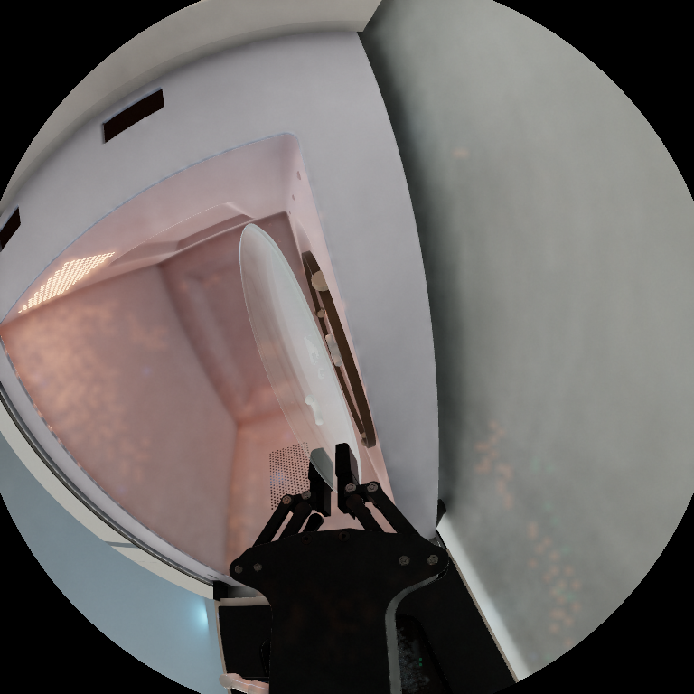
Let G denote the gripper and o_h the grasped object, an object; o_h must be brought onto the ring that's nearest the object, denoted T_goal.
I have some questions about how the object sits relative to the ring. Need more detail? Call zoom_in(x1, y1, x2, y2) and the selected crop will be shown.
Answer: zoom_in(150, 120, 500, 470)
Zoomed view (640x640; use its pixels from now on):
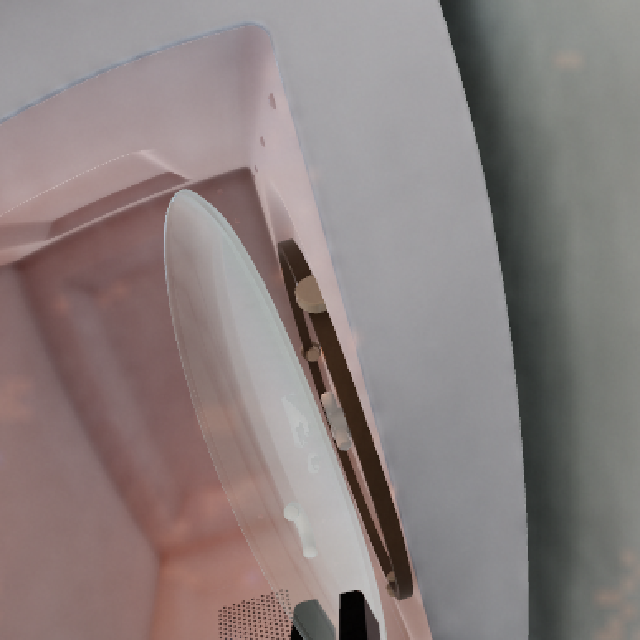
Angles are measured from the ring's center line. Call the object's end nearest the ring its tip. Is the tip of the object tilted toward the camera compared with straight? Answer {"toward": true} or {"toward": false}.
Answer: {"toward": true}
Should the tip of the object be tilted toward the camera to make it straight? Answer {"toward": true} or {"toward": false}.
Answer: {"toward": false}
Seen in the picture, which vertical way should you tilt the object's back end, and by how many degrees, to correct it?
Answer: Up, 2°
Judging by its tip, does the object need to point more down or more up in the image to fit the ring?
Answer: down
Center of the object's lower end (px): (309, 430)
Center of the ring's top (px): (333, 423)
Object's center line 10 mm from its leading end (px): (290, 437)
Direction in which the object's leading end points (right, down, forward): [0.93, -0.36, 0.01]
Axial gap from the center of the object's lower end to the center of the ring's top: 12.0 mm
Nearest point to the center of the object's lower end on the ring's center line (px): (310, 431)
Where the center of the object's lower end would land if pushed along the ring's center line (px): (333, 421)
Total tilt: 6°
